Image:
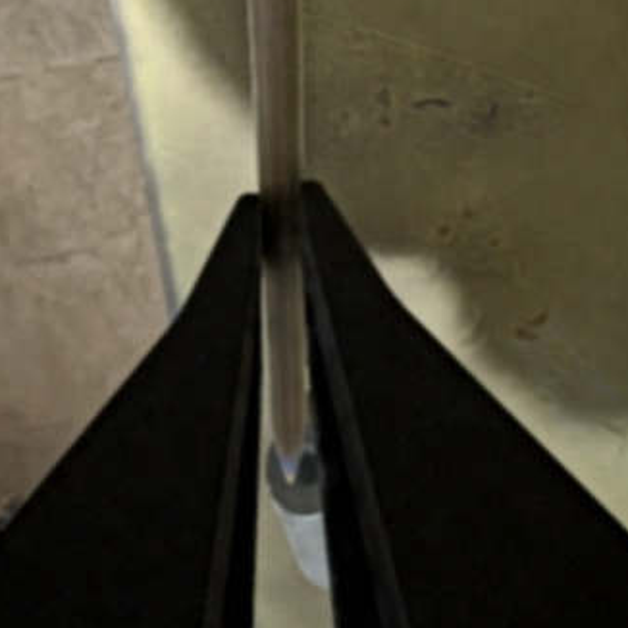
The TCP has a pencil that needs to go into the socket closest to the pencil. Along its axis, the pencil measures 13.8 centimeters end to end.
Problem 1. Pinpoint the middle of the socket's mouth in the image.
(305, 464)
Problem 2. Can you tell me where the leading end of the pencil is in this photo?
(290, 478)
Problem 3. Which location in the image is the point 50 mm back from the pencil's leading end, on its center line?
(284, 319)
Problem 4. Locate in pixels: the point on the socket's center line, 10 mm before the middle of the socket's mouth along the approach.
(298, 441)
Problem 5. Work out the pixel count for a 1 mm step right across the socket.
4.7
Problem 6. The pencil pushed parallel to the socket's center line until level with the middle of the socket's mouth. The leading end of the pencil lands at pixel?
(294, 488)
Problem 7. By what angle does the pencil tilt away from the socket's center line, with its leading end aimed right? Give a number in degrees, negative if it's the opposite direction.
-9.9
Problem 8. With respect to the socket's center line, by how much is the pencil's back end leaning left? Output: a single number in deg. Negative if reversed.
-9.9
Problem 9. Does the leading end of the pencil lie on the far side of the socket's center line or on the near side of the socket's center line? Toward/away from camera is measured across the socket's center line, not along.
near side
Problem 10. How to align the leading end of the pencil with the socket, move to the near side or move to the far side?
far side
